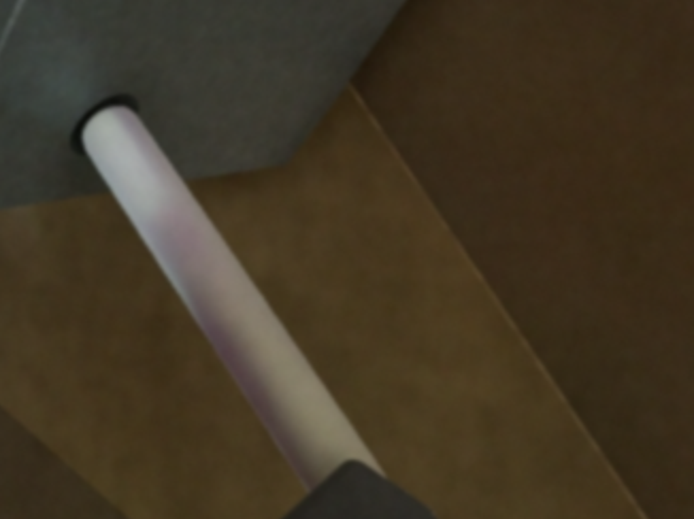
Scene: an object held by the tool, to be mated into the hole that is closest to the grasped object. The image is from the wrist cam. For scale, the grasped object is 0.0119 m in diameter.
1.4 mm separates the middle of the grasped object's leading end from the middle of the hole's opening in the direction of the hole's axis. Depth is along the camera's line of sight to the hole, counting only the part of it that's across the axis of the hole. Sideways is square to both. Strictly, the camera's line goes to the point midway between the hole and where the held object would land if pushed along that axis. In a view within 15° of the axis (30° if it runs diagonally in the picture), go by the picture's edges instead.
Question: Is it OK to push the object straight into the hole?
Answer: Not yet. Swing the object's back end 4 degrees to the right and 8 degrees away from the viewer, pivoting on its leading end. Move the object 1.9 mm away from the viewer. Then push it straight in.
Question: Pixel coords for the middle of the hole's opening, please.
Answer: (104, 125)
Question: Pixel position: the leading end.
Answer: (106, 125)
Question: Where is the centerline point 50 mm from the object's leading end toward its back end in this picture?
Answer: (235, 318)
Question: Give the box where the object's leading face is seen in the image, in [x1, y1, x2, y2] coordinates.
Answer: [80, 102, 131, 147]
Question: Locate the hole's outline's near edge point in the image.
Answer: (90, 108)
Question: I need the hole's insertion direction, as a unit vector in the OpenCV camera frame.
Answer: [-0.54, -0.67, 0.50]
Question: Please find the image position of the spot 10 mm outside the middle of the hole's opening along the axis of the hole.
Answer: (132, 159)
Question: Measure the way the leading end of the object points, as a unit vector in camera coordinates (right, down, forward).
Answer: [-0.44, -0.65, 0.62]
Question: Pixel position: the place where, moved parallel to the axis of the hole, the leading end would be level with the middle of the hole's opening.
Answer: (102, 120)
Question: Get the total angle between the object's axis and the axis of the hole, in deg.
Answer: 9 degrees
